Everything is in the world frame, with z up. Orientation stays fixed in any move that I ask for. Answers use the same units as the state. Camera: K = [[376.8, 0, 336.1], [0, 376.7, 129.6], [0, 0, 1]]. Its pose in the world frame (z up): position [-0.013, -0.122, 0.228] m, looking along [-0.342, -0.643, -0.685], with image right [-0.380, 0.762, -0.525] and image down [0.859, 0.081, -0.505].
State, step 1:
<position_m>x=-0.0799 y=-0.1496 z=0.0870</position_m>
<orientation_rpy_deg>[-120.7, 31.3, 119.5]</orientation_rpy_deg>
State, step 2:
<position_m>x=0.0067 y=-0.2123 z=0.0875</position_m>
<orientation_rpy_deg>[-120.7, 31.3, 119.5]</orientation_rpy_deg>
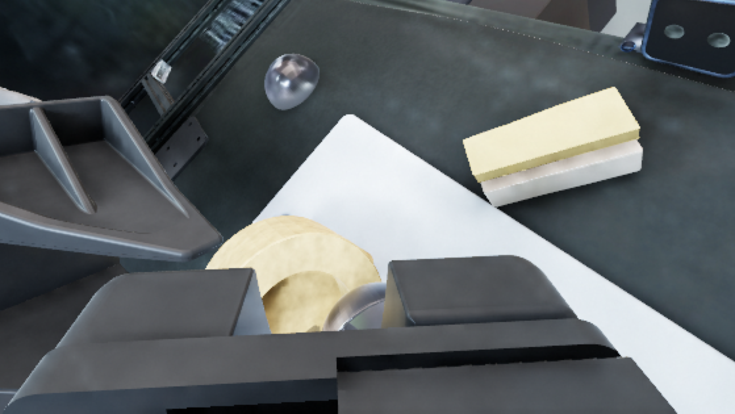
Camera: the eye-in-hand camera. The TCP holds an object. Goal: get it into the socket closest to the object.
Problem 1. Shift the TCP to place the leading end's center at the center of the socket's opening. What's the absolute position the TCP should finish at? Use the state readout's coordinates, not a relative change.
x=0.0247 y=-0.2308 z=0.0938
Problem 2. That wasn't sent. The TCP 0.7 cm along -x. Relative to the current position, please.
x=-0.0070 y=0.0000 z=0.0000
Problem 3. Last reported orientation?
[-120.7, 31.3, 119.5]
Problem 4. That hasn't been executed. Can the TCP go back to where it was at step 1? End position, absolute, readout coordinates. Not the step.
x=-0.0799 y=-0.1496 z=0.0870
